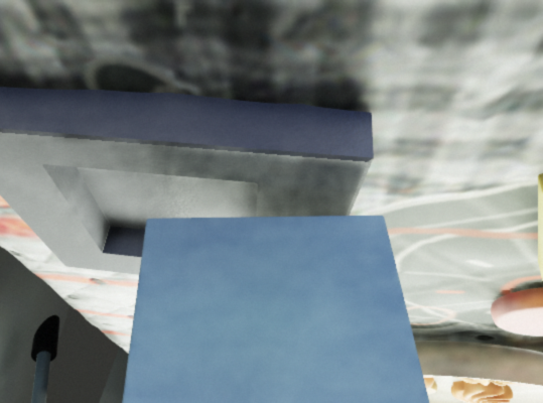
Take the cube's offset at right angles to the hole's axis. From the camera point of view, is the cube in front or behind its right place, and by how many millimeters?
In front, 6 mm
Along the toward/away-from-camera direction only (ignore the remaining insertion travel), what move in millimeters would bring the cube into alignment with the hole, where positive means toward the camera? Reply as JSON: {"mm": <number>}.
{"mm": -6}
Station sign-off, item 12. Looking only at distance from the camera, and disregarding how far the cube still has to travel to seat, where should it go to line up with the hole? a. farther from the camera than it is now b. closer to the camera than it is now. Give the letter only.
a
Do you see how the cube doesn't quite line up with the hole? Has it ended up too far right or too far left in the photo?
It's ended up too far right.
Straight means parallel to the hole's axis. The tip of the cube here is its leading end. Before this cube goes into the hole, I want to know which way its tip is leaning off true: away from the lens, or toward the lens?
Away from the lens
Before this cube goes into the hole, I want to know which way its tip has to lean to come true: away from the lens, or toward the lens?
Toward the lens
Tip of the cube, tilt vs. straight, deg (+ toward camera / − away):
-7°
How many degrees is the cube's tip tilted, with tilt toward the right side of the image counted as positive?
-6°
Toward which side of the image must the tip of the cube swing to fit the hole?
Right
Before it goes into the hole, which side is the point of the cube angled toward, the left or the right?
It's angled toward the left.
